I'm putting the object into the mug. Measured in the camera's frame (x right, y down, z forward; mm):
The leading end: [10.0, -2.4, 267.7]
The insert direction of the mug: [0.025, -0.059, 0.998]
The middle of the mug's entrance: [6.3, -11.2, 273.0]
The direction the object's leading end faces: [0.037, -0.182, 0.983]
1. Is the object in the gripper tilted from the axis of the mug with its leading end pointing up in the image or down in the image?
up
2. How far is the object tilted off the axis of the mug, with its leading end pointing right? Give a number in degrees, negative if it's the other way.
+1
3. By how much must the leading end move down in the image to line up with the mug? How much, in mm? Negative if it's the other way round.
-8.5
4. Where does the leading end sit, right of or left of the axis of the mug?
right
